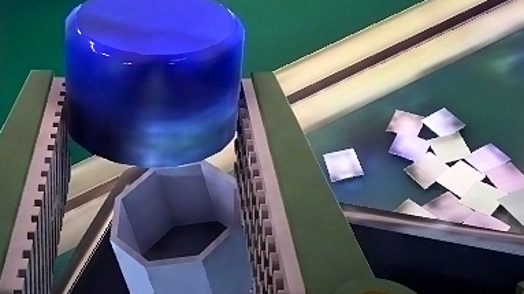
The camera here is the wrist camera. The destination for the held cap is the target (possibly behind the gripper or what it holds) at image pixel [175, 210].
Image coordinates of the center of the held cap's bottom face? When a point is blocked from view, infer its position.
(150,117)
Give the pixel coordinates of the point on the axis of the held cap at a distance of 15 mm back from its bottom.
(153,49)
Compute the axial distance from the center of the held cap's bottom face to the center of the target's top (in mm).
21.1
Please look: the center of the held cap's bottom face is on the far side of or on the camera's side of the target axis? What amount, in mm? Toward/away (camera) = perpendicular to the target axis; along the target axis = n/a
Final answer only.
4.4 mm to the far side
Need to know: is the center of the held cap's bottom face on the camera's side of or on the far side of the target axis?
Far side
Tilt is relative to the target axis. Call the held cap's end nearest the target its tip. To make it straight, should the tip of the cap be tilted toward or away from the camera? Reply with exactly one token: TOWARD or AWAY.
AWAY
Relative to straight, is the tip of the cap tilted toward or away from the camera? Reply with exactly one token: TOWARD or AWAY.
TOWARD
